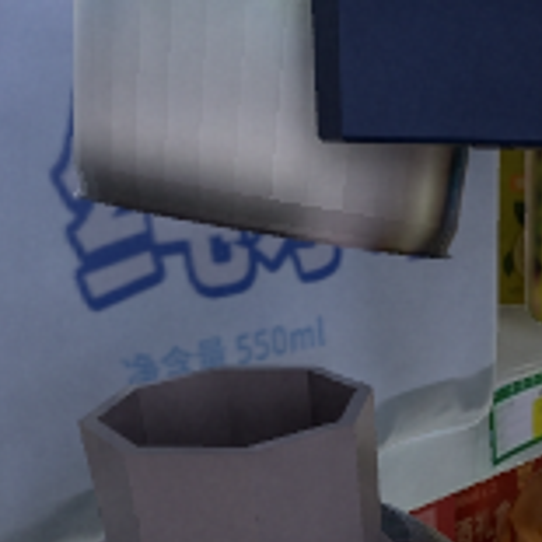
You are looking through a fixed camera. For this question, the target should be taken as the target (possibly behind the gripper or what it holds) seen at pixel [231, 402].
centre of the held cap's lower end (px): [272, 226]
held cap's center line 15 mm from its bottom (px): [289, 28]
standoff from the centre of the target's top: 14.7 mm
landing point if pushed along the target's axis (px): [290, 390]
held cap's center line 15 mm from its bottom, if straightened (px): [249, 22]

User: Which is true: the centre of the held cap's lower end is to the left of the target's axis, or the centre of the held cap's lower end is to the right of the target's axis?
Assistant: right

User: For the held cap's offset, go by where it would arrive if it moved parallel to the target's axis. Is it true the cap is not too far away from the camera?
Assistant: No

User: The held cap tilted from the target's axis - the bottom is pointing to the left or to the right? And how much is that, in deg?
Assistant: left, 12.0°

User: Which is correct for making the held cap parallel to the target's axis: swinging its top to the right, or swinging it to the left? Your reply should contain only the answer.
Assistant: left

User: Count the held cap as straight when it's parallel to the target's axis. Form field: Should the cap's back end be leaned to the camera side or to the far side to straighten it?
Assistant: The back end should be leaned 3.6° to the camera side.

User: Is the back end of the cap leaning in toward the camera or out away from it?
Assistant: away
